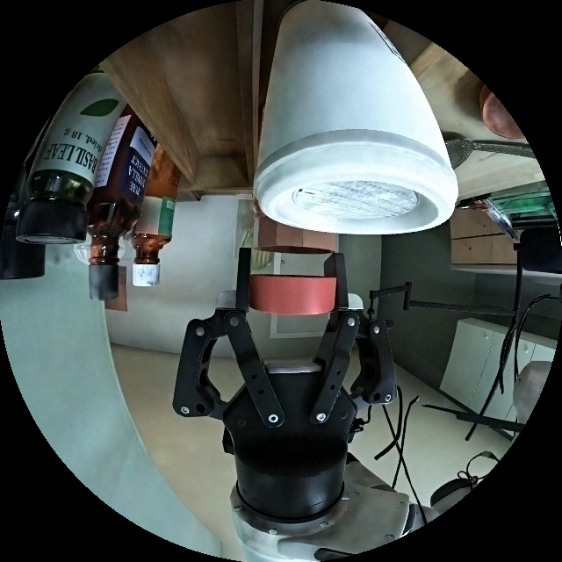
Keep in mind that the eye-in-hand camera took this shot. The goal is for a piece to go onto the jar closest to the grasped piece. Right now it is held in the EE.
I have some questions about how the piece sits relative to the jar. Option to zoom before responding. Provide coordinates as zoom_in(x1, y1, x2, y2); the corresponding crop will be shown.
zoom_in(250, 200, 390, 340)
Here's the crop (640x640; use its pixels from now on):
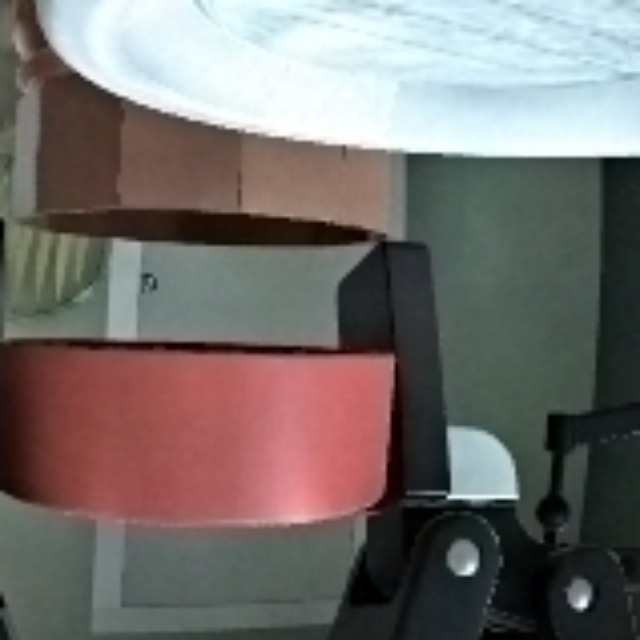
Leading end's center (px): [190, 345]
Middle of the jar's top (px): [200, 230]
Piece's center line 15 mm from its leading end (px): [187, 452]
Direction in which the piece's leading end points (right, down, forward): [0.03, -1.00, -0.05]

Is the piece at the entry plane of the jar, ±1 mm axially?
No
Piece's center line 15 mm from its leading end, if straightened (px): [185, 452]
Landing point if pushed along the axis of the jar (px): [195, 233]

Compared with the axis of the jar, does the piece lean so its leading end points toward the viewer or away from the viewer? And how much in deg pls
1° away

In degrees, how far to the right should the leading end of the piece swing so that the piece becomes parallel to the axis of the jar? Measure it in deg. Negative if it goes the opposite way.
1

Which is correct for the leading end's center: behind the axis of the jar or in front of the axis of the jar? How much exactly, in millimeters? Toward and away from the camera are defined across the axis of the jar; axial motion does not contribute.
Unclear from this view: probably between 9.0 mm in front and 15.0 mm behind. I'd look again from closer, or from another side.
